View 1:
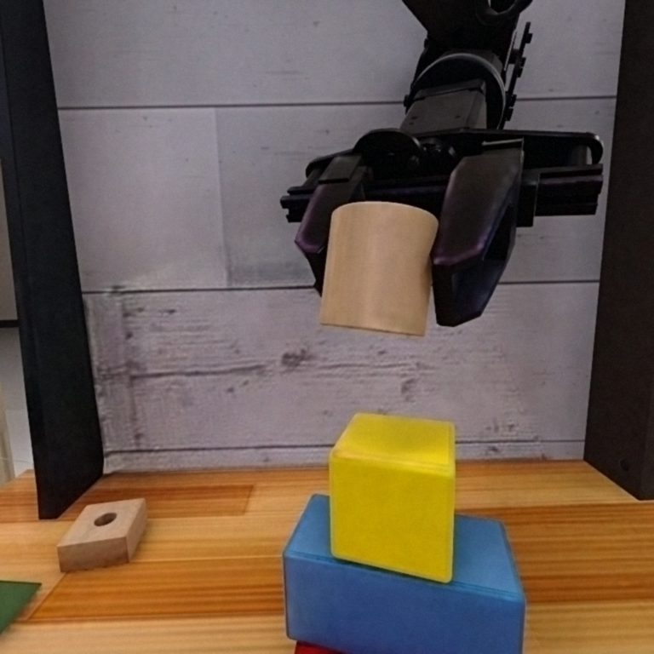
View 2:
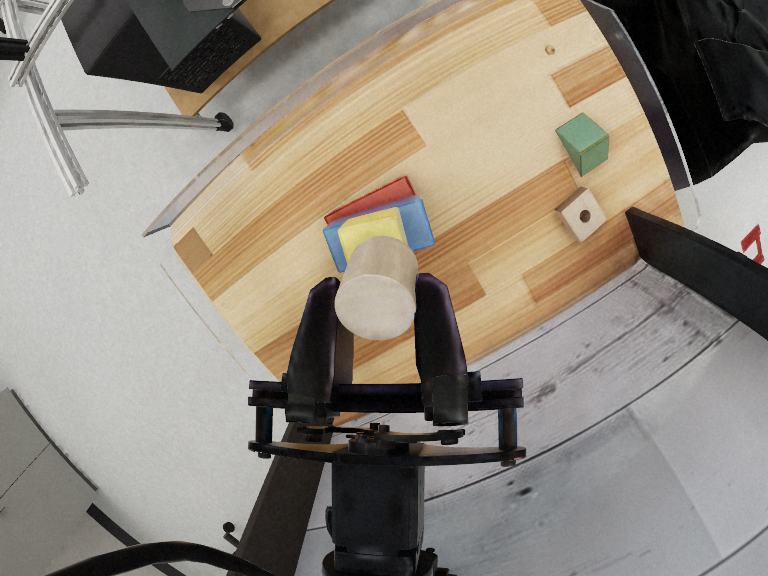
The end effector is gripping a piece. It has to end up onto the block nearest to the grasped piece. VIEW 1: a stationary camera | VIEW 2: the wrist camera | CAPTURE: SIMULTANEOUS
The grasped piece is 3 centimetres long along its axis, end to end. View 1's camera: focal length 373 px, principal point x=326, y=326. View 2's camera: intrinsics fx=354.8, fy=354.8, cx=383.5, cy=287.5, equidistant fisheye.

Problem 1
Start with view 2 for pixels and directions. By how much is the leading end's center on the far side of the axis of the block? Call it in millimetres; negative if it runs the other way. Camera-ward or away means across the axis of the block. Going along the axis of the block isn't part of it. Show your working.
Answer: View 2: leading end at x=383, y=266, block at x=373, y=250
View 1: leading end at x=370, y=330, block at x=396, y=435
Let g be the gap along the axis, d the offset away from view 2's camera, and s the offset to the right in view 2
s ≈ 6.5 mm
In view 2 it looks 4.6 mm out along the axis: 0.28 g + 0.96 d - 0.06 s = 4.6
In view 1 it looks 26.5 mm out along the axis: 0.91 g + 0.32 d + 0.27 s = 26.5
Solving: g = 28.3 mm, d = -3.0 mm
=> -3.0
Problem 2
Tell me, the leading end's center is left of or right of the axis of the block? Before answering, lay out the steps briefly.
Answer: Leading end at x=383, y=266, block at x=373, y=250
Gap along the axis ≈ 28.4 mm
Pushed straight on, it lands at x=388, y=248
Its miss has a component of 13.3 px right
Scale that way ≈ 2.05 px/mm
Offset = 13.3 / 2.05 = 6.5 mm
=> right
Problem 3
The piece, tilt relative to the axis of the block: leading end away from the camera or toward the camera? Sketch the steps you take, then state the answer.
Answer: Leading end at x=383, y=266
20 mm back along its center line: x=378, y=293
If it were straight, that would be at x=379, y=283
The difference has a component of 11.0 px away from the camera
At about 2.58 px/mm, that's 11.0 / 2.58 = 4.3 mm
Its rear end leans asin(4.3 / 20) = 12° that way, so its leading end points toward the camera
=> toward
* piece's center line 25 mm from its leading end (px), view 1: x=382, y=237
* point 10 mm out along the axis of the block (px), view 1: x=396, y=399
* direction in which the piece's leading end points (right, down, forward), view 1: [-0.12, 0.99, -0.01]
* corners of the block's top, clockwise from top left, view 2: x=336, y=230, x=396, y=214, x=410, y=270, x=352, y=283
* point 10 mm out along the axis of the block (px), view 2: x=371, y=255
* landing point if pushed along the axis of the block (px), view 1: x=371, y=430
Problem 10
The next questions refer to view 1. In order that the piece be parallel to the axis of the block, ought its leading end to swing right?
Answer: yes
